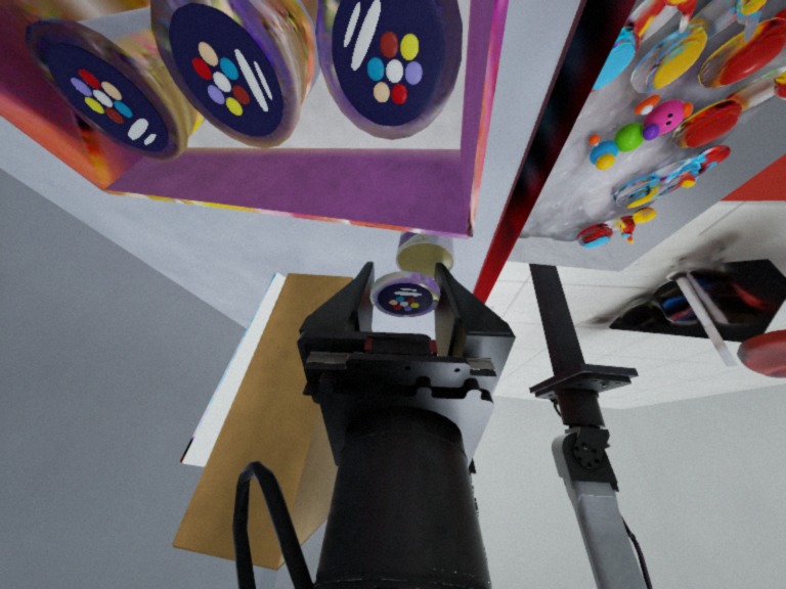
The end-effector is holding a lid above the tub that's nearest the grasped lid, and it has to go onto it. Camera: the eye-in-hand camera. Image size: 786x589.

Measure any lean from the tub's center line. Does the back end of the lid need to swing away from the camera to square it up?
Yes
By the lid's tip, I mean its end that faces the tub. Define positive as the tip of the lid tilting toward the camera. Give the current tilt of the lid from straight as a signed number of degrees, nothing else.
-4
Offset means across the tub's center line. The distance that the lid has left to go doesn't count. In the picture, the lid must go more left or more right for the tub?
More right
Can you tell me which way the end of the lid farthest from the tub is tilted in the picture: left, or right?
Right
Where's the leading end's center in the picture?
(405, 293)
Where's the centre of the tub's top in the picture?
(424, 262)
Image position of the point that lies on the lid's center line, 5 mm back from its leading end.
(405, 299)
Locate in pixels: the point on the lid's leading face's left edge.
(370, 293)
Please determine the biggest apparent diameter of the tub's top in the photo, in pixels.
38 px
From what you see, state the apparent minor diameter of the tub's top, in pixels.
24 px
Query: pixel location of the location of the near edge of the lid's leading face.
(405, 270)
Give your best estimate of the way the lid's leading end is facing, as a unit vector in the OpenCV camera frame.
[0.05, -0.81, 0.58]
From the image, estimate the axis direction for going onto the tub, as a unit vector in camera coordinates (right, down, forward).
[0.12, -0.85, 0.52]
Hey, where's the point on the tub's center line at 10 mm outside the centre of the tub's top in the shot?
(423, 273)
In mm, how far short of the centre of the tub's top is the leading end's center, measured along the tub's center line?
28.8 mm
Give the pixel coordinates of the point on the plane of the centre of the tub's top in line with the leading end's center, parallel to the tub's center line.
(408, 261)
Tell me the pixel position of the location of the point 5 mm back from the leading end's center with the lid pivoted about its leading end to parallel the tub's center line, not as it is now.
(404, 300)
